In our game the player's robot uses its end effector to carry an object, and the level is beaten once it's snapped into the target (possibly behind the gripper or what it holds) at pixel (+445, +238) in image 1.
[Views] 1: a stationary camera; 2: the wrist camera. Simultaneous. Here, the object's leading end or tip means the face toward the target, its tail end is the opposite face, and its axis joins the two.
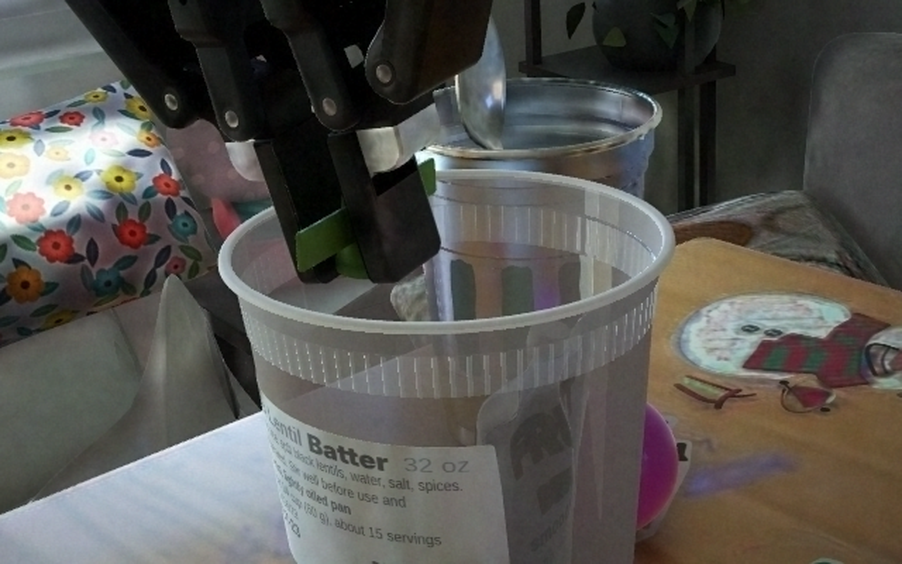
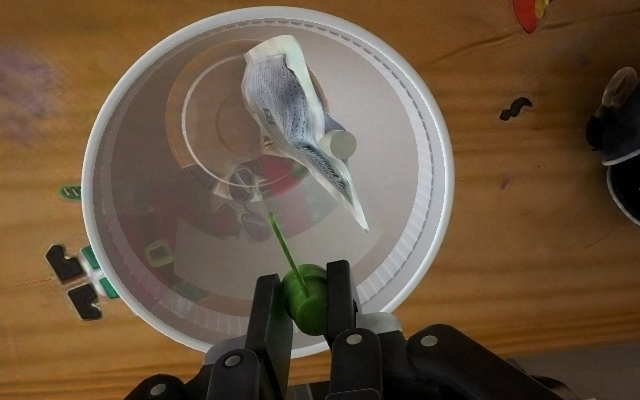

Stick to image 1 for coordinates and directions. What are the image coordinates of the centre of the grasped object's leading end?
[373, 267]
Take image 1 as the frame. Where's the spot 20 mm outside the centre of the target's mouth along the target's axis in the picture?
[441, 164]
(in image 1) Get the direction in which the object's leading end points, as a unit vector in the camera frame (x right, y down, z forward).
[0.04, 0.94, 0.34]
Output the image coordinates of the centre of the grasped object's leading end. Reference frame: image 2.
[307, 289]
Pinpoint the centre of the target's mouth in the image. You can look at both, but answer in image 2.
[278, 200]
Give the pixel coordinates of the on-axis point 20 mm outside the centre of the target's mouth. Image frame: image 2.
[285, 221]
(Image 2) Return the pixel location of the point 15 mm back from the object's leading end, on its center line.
[314, 309]
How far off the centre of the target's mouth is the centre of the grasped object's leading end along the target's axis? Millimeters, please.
2.8 mm
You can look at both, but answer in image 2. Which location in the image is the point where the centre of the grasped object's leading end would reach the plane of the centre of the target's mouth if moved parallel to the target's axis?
[305, 285]
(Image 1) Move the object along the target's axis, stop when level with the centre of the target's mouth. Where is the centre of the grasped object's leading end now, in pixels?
[374, 278]
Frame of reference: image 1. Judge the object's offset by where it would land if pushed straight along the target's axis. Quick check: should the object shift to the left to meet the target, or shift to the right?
It should shift to the right.
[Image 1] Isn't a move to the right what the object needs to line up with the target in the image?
Yes
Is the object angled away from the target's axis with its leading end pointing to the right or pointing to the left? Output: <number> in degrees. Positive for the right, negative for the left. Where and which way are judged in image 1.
-1
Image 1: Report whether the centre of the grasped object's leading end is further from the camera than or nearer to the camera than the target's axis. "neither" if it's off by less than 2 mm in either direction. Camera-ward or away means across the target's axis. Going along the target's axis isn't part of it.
nearer
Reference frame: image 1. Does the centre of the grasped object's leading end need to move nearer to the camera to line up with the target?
no
